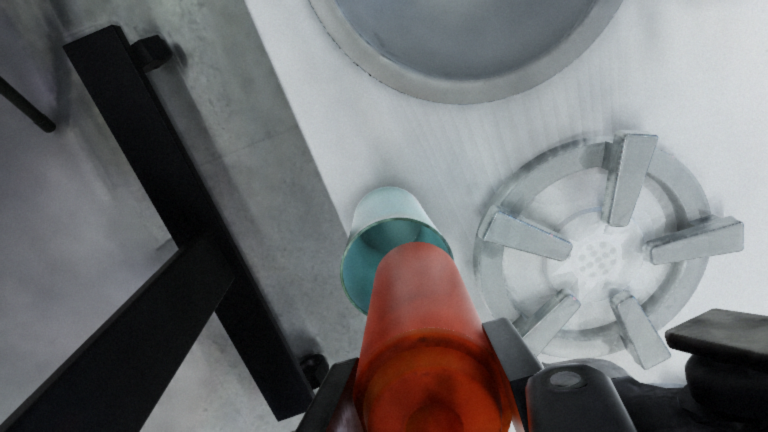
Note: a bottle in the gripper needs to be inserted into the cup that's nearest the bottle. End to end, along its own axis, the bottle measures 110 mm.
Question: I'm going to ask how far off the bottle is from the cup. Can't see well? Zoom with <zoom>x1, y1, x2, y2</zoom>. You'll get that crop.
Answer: <zoom>240, 52, 620, 432</zoom>
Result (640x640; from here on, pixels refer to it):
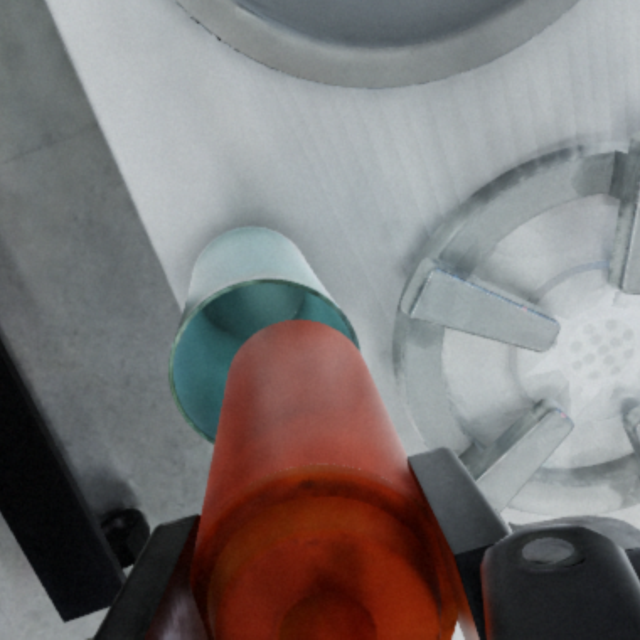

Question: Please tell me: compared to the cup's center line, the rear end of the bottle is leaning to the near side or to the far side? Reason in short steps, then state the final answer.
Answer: Leading end at x=297, y=388
50 mm back along its center line: x=309, y=482
If it were straight, that would be at x=330, y=517
The difference has a component of 36.4 px to the near side
At about 4.9 px/mm, that's 36.4 / 4.9 = 7.4 mm
Its rear end leans asin(7.4 / 50) = 9° that way, so its leading end points to the far side
=> Near side

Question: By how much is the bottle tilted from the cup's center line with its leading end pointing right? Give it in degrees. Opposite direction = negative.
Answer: 3

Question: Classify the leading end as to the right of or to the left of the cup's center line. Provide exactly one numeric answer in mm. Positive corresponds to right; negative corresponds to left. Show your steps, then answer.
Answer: Leading end at x=297, y=388, cup at x=265, y=371
Gap along the axis ≈ 5.1 mm
Pushed straight in, it lands at x=295, y=378
Its miss has a component of 27.7 px right
Scale that way ≈ 4.11 px/mm
Offset = 27.7 / 4.11 = 6.7 mm
=> 6.7

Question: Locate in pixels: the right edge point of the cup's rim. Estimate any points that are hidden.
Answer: x=357, y=352

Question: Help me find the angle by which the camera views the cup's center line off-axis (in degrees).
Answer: 26

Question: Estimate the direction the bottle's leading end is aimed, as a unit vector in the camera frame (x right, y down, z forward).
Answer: [0.03, -0.18, 0.98]

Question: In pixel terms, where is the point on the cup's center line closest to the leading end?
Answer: x=267, y=381
